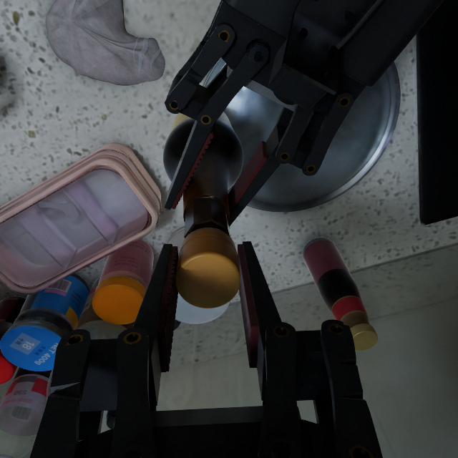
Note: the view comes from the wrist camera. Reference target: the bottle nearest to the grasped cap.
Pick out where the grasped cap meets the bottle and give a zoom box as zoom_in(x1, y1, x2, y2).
zoom_in(120, 170, 260, 310)
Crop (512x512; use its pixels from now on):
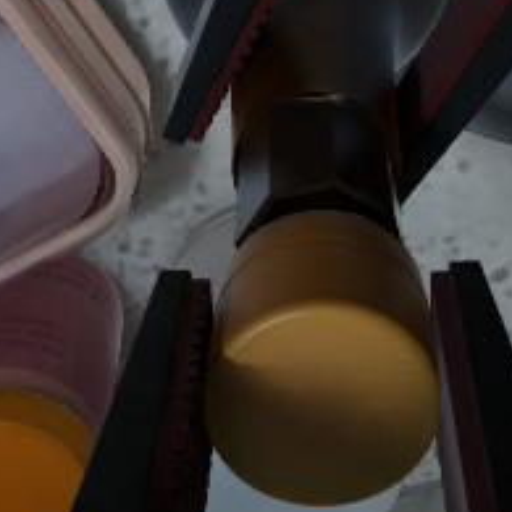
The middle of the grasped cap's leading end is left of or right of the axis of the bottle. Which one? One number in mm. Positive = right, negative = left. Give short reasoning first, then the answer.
Leading end at [322, 302], bottle at [321, 255]
Gap along the axis ≈ 7.4 mm
Pushed straight on, it lands at [321, 277]
Its miss has a component of 1.3 px left
Scale that way ≈ 6.11 px/mm
Offset = 1.3 / 6.11 = 0.2 mm
Answer: -0.2
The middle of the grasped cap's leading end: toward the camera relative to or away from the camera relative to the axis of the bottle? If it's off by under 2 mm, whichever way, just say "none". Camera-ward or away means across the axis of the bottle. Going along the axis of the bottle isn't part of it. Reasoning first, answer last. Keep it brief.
Leading end at [322, 302], bottle at [321, 255]
Gap along the axis ≈ 7.4 mm
Pushed straight on, it lands at [321, 277]
Its miss has a component of 21.2 px away from the camera
Scale that way ≈ 5.14 px/mm
Offset = 21.2 / 5.14 = 4.1 mm
Answer: Away
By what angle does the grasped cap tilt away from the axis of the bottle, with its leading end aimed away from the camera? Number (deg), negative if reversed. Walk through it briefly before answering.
Leading end at [322, 302]
30 mm back along its center line: [323, 402]
If it were straight, that would be at [328, 422]
The difference has a component of 19.0 px toward the camera
At about 5.6 px/mm, that's 19.0 / 5.6 = 3.4 mm
Its rear end leans asin(3.4 / 30) = 7° that way, so its leading end points away from the camera
Answer: 7
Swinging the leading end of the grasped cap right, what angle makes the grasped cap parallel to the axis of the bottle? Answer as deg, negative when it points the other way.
-1
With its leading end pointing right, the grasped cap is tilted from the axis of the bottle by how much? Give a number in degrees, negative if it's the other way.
1
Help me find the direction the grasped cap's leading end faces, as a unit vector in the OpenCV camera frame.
[-0.05, -0.41, 0.91]
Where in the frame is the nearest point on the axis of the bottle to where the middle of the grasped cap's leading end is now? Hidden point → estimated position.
[322, 280]
